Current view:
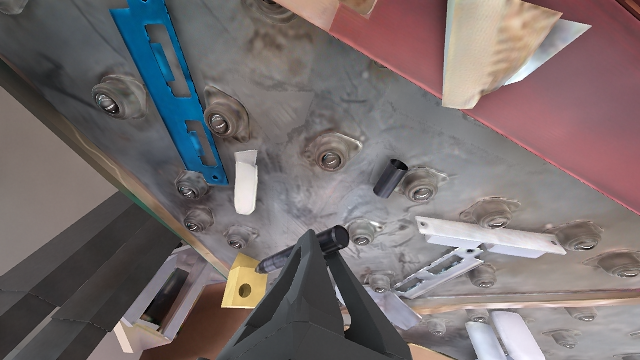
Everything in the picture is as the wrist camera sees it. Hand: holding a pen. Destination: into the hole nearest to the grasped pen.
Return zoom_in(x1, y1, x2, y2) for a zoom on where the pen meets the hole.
zoom_in(230, 230, 330, 330)
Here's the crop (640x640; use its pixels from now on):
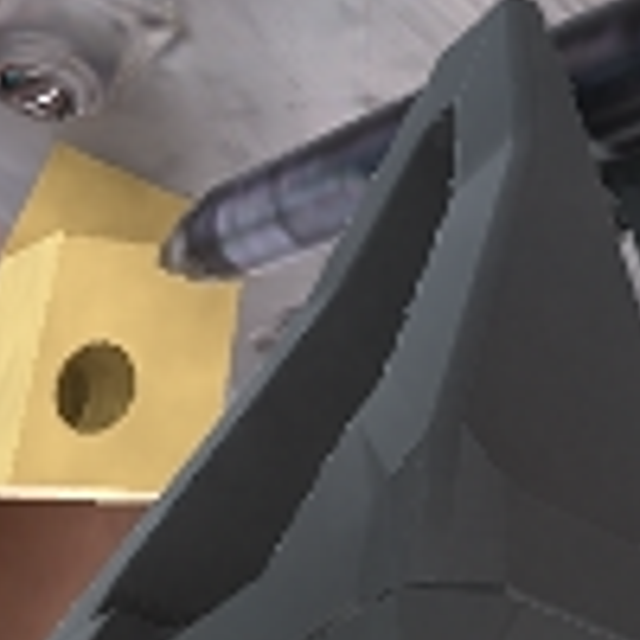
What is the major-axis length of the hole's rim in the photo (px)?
95 px
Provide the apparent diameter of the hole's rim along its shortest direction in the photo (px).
79 px
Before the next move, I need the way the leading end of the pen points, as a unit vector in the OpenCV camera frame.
[-0.58, 0.45, 0.68]
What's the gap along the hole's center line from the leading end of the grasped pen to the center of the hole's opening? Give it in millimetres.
Unclear from this far: probably 0 to 21 mm. A closer look would settle it.
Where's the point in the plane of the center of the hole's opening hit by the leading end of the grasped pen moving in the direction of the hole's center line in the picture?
[128, 273]
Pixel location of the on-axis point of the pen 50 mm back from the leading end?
[296, 207]
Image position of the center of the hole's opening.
[96, 386]
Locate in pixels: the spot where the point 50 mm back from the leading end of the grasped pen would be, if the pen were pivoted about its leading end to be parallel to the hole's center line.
[298, 207]
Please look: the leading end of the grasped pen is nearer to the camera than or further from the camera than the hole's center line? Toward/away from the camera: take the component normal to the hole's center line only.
further
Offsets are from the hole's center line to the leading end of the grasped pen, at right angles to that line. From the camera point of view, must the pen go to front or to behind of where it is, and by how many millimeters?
To front, 8.3 mm
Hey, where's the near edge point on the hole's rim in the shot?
[54, 401]
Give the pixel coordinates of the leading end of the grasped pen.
[164, 260]
